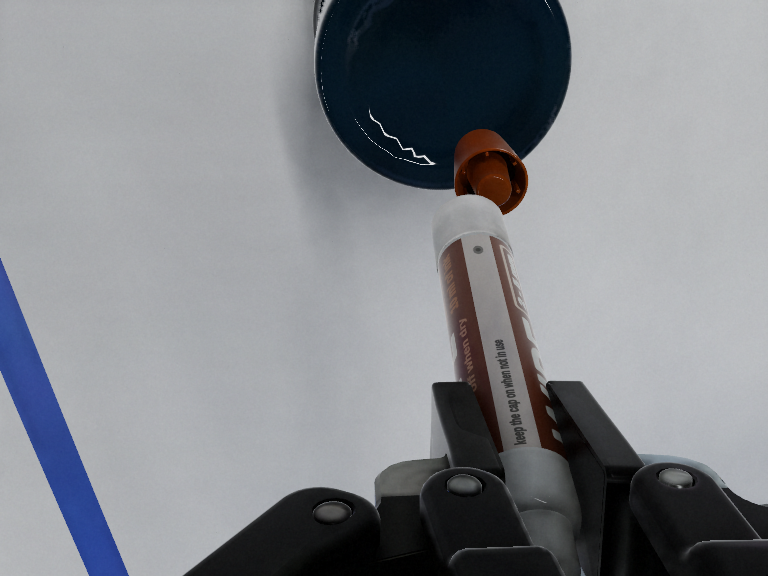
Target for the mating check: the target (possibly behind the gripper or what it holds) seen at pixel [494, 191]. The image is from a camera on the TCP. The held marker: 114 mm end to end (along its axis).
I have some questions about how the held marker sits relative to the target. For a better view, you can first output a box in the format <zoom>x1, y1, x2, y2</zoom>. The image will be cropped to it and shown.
<zoom>370, 130, 560, 320</zoom>
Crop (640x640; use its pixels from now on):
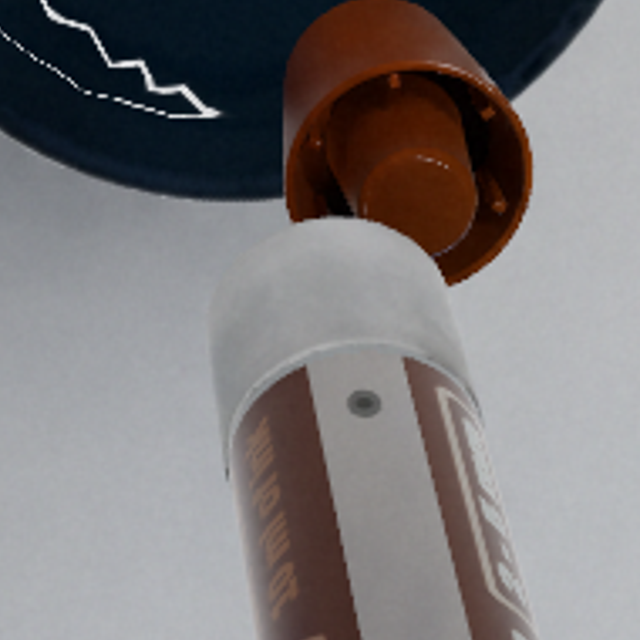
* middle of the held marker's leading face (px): (326, 321)
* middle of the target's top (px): (419, 207)
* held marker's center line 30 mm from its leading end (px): (381, 574)
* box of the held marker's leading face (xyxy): [203, 215, 450, 422]
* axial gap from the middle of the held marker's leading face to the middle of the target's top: 5.9 mm
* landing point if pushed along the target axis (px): (318, 290)

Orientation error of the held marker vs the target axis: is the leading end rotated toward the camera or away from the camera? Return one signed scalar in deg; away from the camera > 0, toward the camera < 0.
-10

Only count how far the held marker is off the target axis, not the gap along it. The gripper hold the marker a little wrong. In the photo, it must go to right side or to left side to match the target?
Right side

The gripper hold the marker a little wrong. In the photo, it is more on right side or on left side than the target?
Left side

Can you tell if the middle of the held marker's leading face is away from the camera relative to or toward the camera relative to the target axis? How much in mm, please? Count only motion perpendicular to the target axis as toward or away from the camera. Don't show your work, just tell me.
away, 3.8 mm

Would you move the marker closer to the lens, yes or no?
Yes
